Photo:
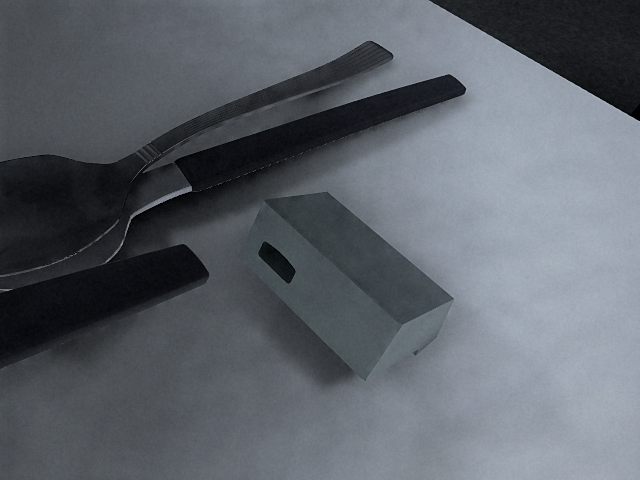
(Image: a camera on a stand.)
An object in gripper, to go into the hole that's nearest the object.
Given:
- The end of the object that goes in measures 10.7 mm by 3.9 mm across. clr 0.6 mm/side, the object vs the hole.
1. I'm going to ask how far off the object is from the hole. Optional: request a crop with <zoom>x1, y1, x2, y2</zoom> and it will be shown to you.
<zoom>70, 20, 400, 350</zoom>
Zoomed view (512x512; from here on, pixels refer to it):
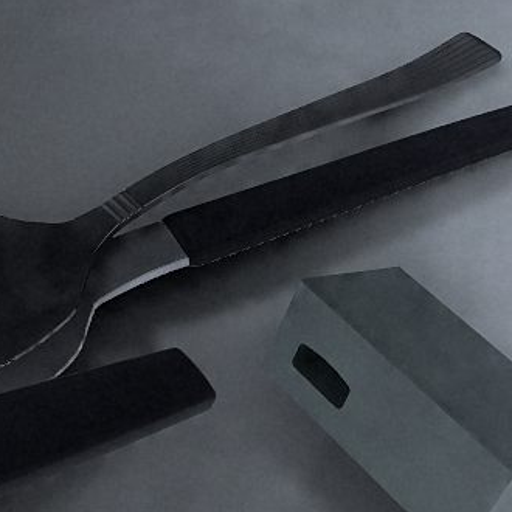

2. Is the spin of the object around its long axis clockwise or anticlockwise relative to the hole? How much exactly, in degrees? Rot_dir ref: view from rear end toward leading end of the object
5° clockwise

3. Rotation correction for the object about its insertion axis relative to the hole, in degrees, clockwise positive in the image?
-5

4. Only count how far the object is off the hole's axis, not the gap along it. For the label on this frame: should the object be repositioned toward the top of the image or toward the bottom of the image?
Bottom

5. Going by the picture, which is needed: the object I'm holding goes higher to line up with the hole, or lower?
lower

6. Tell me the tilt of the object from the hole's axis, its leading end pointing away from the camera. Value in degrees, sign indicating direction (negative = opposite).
-8

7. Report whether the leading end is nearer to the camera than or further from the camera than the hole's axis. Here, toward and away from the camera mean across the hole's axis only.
nearer

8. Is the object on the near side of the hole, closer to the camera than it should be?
Yes
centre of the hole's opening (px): (321, 374)
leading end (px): (200, 374)
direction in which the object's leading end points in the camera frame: [0.68, -0.25, 0.69]
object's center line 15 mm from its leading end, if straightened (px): (105, 395)
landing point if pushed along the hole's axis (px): (325, 347)
